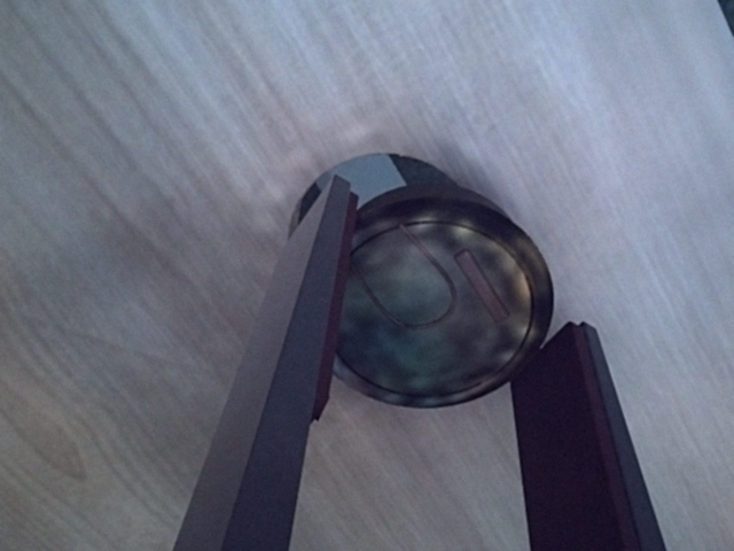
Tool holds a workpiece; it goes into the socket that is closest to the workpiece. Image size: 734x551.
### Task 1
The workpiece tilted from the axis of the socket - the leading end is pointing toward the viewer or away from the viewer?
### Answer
Toward
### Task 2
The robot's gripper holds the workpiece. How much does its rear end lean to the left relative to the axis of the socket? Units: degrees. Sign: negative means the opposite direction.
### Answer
-3
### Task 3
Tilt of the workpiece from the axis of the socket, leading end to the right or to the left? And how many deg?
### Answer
3° left
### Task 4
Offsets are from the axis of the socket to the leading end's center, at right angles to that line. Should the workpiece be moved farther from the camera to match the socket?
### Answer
Yes
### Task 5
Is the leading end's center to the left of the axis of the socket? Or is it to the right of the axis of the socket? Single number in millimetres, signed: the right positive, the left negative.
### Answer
9.6
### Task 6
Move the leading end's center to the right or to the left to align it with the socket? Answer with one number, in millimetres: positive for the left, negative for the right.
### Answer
9.6
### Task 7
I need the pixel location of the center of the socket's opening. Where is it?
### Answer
(384, 249)
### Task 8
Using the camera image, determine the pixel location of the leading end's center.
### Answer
(427, 274)
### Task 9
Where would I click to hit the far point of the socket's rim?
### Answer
(380, 336)
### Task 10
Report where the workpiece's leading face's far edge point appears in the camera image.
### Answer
(420, 355)
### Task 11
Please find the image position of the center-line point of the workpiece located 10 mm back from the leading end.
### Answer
(430, 299)
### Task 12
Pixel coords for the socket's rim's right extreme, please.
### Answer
(483, 255)
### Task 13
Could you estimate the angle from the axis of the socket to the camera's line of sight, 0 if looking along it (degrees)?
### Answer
21
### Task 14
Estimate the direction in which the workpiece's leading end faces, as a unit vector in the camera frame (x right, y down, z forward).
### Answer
[0.01, -0.51, 0.86]
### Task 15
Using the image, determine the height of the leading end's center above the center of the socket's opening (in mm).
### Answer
15.3
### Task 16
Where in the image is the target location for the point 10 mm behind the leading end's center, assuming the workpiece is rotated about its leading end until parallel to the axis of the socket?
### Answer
(427, 294)
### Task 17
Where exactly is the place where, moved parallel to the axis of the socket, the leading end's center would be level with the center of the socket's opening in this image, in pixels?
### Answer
(427, 248)
